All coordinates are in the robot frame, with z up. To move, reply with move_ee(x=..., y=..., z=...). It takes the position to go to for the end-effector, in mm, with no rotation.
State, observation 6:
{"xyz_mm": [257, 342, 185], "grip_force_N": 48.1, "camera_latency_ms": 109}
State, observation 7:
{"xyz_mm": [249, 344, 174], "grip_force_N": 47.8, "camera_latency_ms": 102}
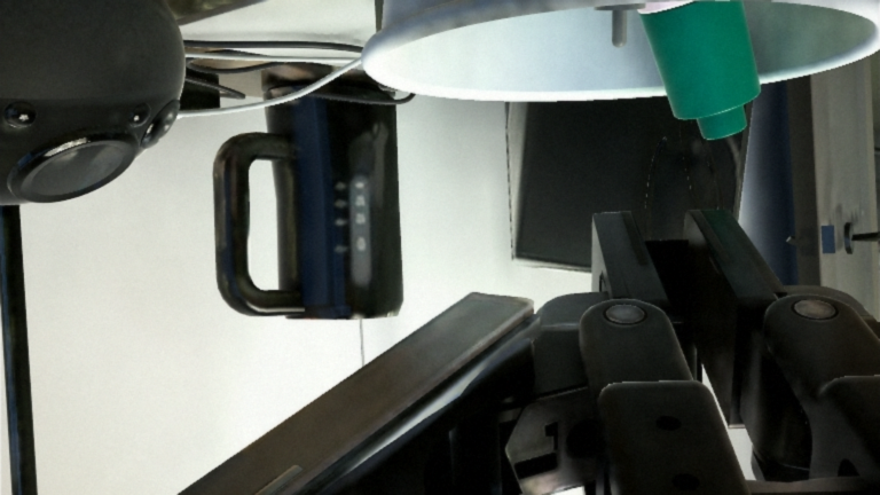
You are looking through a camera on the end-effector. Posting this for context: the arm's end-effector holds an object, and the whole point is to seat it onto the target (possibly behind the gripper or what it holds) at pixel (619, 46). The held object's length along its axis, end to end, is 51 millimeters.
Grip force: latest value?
47.8 N
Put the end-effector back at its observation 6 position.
move_ee(x=257, y=342, z=185)
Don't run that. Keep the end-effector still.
move_ee(x=249, y=344, z=174)
